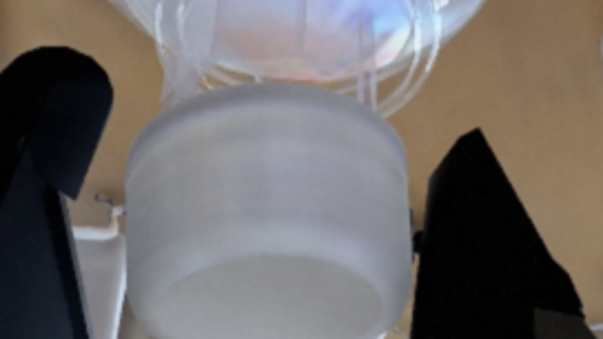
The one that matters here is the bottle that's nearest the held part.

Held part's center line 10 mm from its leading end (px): (268, 248)

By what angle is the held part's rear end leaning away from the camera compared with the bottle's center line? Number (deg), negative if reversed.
9

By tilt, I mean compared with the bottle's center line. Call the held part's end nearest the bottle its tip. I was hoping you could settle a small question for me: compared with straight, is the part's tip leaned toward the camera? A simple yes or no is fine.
Yes
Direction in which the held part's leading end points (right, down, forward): [-0.02, -0.90, 0.44]
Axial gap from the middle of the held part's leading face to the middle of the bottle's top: 0.006 m
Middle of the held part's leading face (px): (266, 167)

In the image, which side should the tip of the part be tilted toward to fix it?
Right
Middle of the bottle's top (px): (268, 129)
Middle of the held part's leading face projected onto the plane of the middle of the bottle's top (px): (269, 129)
